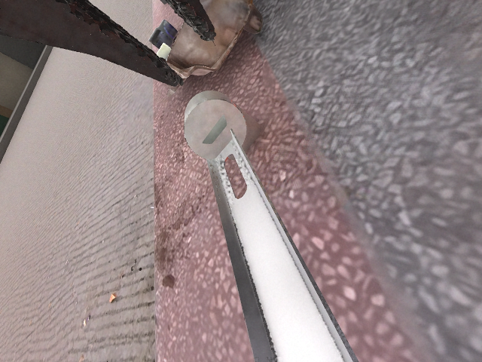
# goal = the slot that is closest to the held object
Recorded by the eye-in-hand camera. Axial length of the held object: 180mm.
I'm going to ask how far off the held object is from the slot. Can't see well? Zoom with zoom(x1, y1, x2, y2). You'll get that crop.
zoom(130, 70, 310, 250)
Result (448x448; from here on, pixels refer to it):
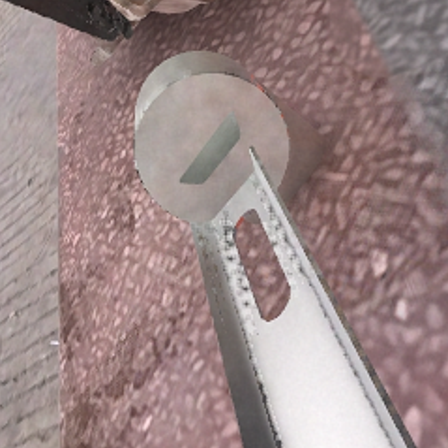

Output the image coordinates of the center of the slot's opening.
(213, 153)

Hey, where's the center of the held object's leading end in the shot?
(228, 191)

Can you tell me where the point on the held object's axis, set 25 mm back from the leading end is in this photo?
(251, 251)

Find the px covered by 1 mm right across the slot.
4.0

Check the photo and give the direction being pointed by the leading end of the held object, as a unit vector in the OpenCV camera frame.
[-0.23, -0.54, 0.81]

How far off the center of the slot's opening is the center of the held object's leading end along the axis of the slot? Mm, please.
29 mm

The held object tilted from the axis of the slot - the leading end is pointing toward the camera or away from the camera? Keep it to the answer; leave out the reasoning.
Toward

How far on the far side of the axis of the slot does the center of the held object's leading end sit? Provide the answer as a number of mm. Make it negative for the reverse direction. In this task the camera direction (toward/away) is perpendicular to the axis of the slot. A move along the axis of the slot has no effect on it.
0

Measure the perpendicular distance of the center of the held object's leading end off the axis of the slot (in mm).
0
